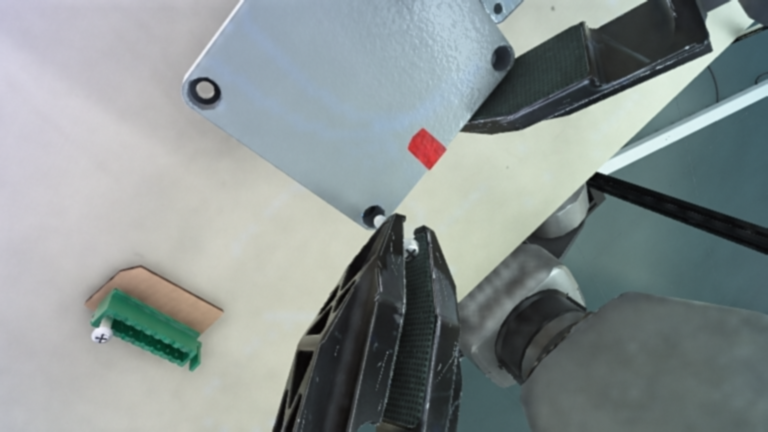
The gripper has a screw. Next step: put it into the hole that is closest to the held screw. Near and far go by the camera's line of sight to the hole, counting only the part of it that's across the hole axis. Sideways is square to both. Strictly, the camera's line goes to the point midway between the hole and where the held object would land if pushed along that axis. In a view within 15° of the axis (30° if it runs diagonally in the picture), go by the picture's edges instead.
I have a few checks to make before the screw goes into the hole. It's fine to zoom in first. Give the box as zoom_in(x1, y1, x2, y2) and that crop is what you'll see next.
zoom_in(320, 190, 420, 290)
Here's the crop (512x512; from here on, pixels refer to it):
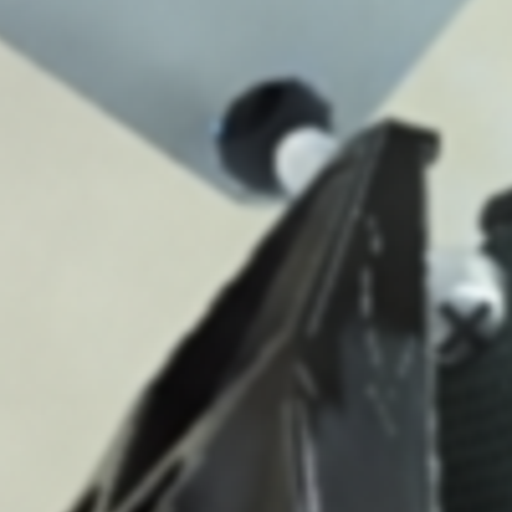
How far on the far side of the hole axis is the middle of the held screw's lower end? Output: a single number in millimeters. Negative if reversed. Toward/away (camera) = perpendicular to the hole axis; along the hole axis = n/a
-1.7
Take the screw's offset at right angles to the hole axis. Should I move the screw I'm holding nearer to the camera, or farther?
I should move it farther.
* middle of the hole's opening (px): [275, 137]
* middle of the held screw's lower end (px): [301, 154]
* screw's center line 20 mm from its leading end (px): [433, 295]
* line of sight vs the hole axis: 31°
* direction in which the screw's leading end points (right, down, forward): [-0.38, -0.38, 0.84]
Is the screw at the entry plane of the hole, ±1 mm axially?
no
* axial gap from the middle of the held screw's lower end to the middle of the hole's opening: 6.5 mm
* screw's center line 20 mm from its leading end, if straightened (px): [435, 292]
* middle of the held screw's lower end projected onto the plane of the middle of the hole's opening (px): [265, 117]
